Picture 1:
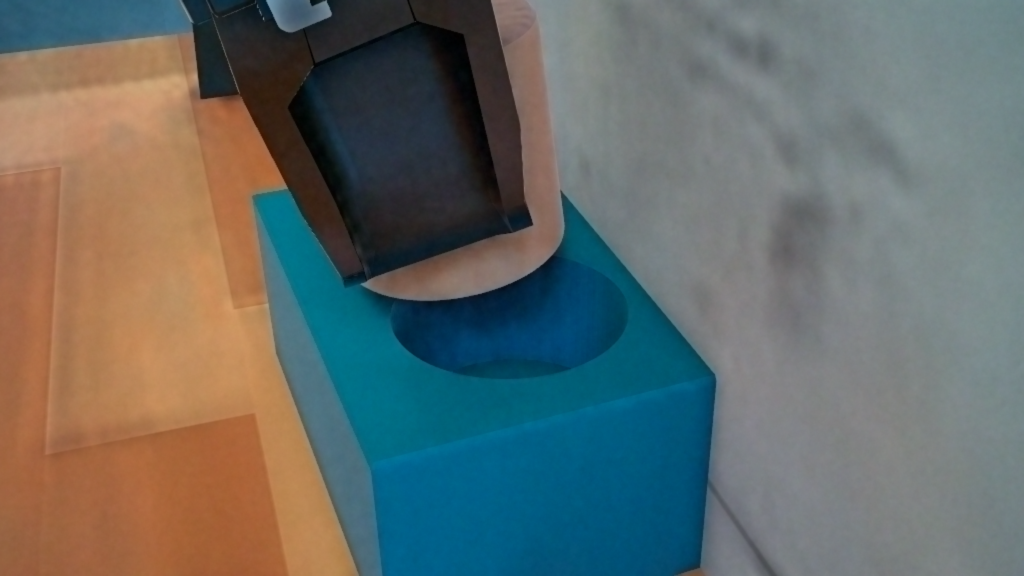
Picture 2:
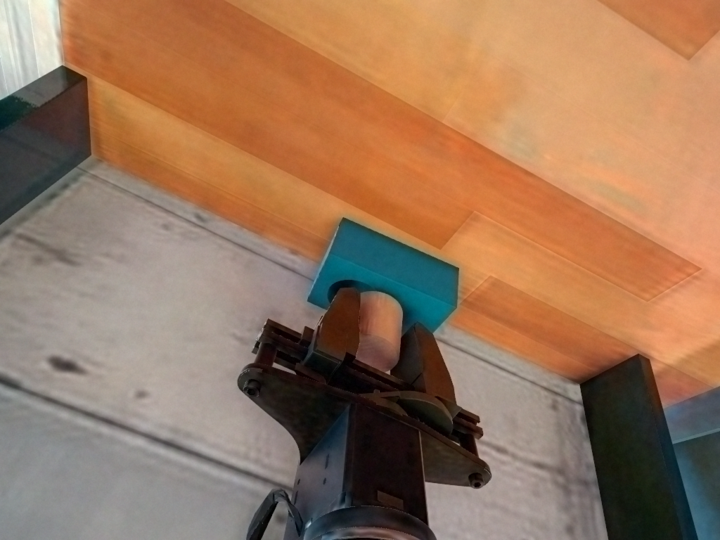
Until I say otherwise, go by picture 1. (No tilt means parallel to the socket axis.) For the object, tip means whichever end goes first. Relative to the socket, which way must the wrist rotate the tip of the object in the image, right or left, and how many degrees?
Left, 6 degrees
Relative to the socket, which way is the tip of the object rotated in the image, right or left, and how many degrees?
Right, 6 degrees
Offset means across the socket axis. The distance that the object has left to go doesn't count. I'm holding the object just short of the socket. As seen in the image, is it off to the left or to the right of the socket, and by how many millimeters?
To the left, 7 mm
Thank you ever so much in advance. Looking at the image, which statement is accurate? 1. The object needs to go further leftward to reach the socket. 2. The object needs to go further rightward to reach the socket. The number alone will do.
2
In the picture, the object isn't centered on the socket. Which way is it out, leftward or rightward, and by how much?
Leftward, 7 mm
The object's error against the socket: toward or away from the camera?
Away
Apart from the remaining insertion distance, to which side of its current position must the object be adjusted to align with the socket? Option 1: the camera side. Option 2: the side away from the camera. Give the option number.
1
